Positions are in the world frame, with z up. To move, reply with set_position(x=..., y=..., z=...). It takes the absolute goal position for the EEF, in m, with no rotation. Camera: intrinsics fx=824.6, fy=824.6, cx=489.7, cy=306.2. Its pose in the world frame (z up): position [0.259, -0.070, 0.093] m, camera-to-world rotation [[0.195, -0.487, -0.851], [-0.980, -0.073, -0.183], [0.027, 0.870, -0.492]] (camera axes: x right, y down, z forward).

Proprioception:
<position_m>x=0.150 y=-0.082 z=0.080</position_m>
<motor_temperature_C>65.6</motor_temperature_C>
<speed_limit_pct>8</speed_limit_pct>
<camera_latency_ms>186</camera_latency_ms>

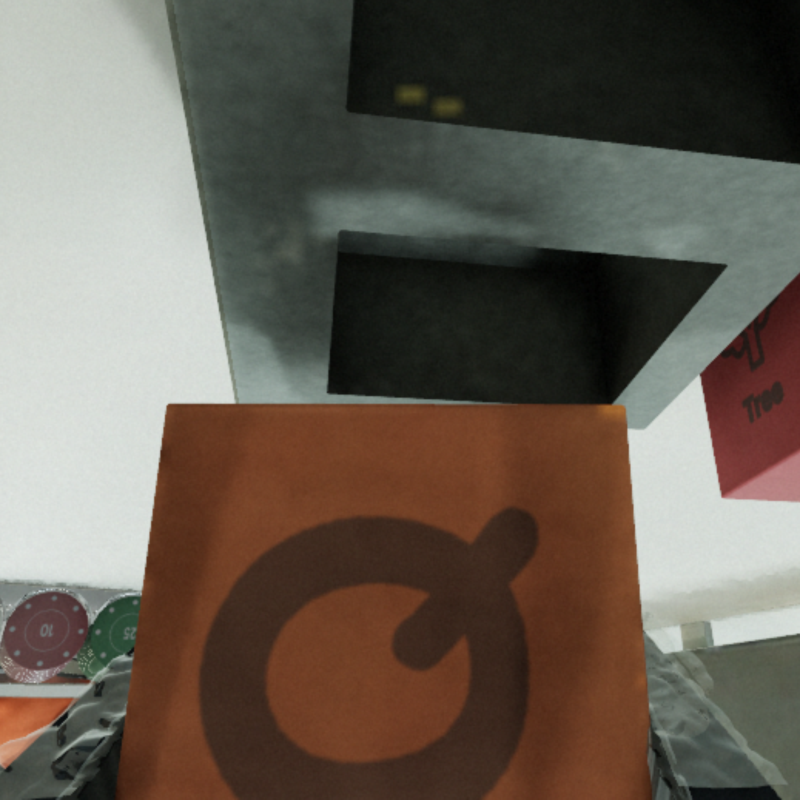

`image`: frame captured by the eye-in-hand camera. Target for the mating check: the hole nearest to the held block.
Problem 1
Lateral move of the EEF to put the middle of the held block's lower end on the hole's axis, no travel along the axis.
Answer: set_position(x=0.147, y=-0.096, z=0.080)

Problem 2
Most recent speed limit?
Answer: 8%
